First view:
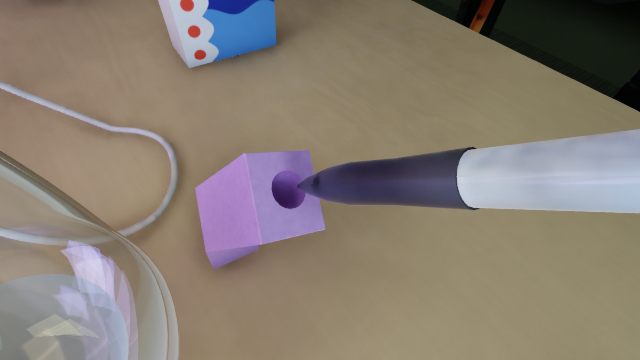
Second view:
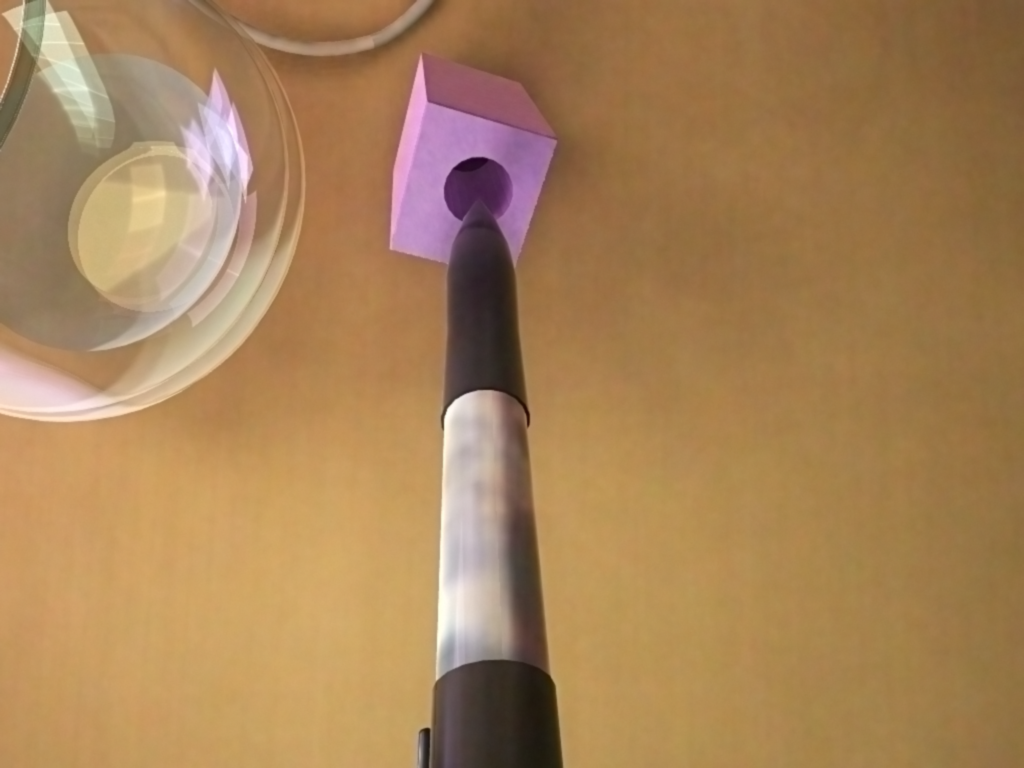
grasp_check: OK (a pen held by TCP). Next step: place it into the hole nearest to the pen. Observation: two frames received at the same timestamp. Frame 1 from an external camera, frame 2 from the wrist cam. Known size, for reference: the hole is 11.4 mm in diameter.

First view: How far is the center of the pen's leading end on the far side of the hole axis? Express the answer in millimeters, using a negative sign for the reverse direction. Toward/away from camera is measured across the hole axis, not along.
-0.4
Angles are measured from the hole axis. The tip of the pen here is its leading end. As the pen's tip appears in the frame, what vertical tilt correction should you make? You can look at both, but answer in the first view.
Tip tilted down
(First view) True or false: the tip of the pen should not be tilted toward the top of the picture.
True
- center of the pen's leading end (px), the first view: (299, 186)
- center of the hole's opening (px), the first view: (289, 189)
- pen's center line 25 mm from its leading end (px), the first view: (360, 183)
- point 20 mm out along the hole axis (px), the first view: (329, 173)
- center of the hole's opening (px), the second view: (478, 191)
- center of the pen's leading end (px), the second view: (478, 204)
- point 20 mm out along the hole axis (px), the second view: (489, 233)
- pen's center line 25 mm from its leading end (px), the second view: (481, 291)
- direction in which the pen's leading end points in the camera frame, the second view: [-0.05, -0.64, 0.76]
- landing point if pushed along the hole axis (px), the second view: (475, 192)
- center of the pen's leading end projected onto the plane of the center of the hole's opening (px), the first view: (288, 190)
